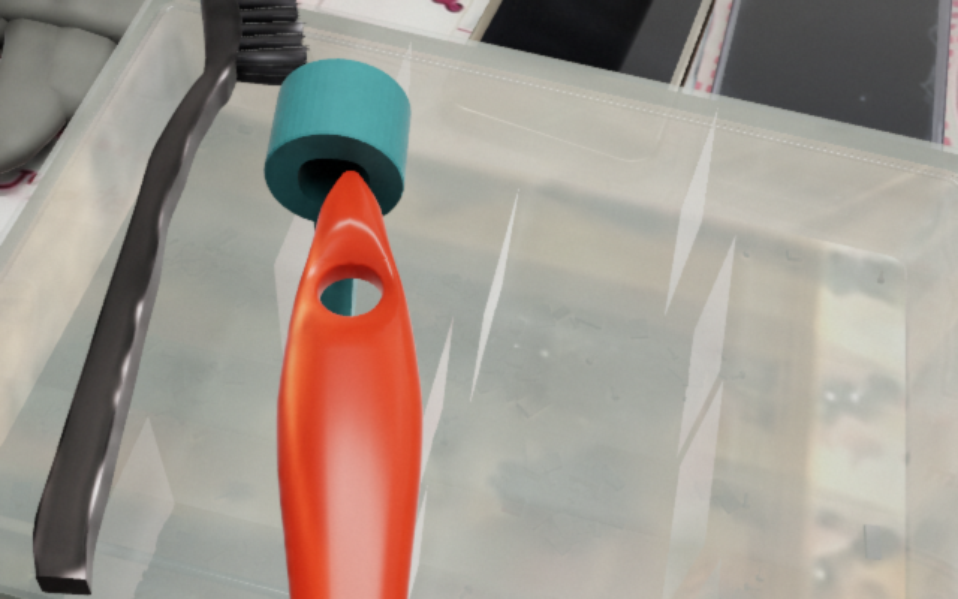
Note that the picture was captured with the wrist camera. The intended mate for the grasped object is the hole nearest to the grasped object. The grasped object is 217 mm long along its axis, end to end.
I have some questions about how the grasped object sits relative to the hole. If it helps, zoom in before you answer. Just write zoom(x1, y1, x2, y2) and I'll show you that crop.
zoom(220, 70, 480, 330)
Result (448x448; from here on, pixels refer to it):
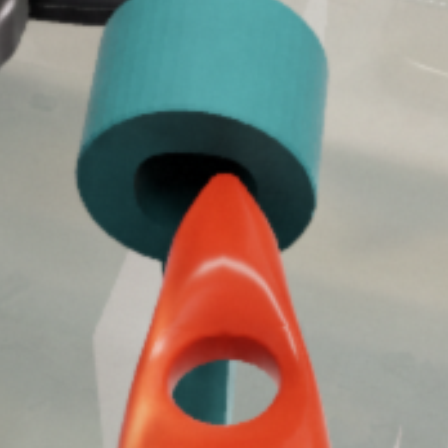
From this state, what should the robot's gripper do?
Tilt the grasped object's tail end 5.4° left, pivoting on its leading end. Shift the grasped object 3 mm left and 3 mm farther from the camera. Then slide it straight in.
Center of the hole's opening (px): [196, 193]
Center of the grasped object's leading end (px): [225, 184]
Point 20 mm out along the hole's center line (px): [174, 345]
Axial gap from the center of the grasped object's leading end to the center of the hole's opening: 1 mm
